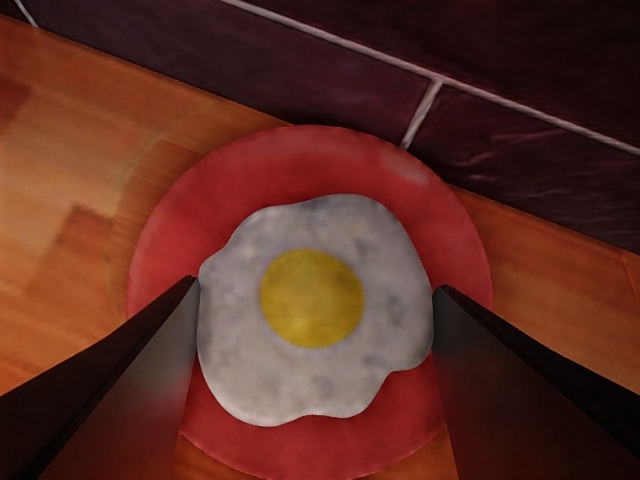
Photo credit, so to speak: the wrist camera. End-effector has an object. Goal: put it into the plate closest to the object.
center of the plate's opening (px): x=318, y=289
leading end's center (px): x=312, y=303
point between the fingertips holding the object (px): x=314, y=291
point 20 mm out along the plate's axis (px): x=324, y=275
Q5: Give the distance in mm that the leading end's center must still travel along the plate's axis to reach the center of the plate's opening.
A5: Can't tell exactly from nearly end-on: roughly 0 to 13 mm. A side view would help.
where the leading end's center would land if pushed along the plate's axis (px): x=310, y=308
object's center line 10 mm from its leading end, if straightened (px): x=314, y=297
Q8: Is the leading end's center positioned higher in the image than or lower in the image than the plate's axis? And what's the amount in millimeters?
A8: lower, 5.0 mm
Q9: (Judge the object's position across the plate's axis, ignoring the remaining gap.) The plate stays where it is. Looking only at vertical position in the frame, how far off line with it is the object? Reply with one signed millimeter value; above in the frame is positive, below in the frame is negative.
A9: -5.0 mm
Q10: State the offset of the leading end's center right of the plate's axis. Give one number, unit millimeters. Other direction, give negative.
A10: -2.1
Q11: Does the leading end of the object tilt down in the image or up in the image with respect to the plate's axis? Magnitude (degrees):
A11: down, 4°
